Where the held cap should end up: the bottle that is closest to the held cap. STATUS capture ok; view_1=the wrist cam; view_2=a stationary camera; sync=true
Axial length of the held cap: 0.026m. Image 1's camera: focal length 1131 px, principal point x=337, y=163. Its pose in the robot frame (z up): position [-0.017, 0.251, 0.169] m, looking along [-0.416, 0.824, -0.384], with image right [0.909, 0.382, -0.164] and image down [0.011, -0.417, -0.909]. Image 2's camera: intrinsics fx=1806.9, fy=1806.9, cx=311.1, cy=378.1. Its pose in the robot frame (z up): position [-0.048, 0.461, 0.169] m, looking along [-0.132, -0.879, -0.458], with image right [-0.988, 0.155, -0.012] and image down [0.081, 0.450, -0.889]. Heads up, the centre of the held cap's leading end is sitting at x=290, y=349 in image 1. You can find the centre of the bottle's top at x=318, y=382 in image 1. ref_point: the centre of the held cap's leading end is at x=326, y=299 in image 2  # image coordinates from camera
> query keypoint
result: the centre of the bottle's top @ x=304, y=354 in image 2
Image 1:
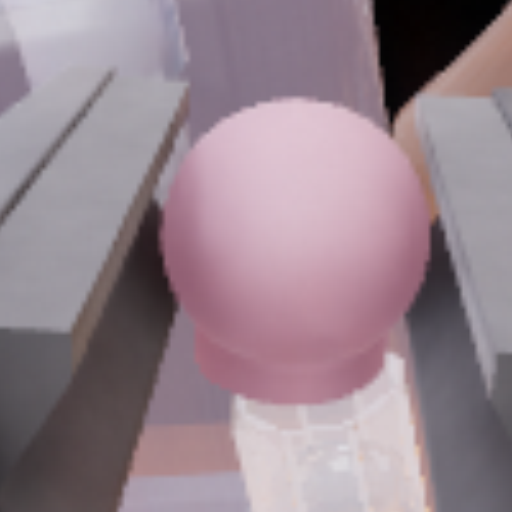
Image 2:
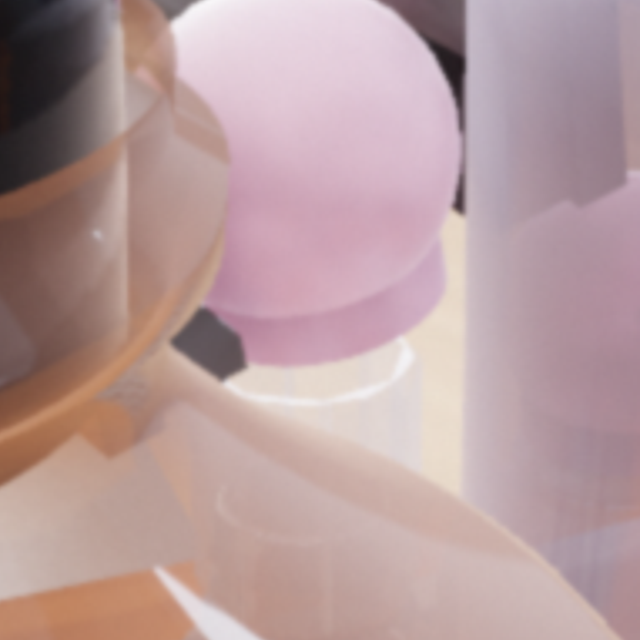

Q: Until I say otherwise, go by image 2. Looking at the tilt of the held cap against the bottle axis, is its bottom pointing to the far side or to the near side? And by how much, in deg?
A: 5.8 degrees to the far side
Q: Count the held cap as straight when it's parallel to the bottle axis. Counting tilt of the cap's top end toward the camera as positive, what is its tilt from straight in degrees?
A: 5.8°
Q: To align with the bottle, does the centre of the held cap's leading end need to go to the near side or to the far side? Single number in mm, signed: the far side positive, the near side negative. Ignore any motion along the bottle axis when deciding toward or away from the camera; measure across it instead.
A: -1
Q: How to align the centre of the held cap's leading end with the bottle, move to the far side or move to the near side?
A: near side
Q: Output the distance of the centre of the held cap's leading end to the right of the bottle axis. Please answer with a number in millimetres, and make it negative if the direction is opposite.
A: 2
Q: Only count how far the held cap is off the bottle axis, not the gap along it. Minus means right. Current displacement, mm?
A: -2 mm
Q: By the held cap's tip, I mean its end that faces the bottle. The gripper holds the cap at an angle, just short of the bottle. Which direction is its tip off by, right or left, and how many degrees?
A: Right, 11.8 degrees
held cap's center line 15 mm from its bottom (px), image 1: x=297, y=214
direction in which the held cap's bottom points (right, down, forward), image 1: [-0.06, 0.91, 0.41]
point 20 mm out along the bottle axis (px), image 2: x=300, y=111
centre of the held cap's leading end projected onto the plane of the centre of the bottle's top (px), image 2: x=327, y=348
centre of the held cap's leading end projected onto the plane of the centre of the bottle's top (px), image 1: x=297, y=384
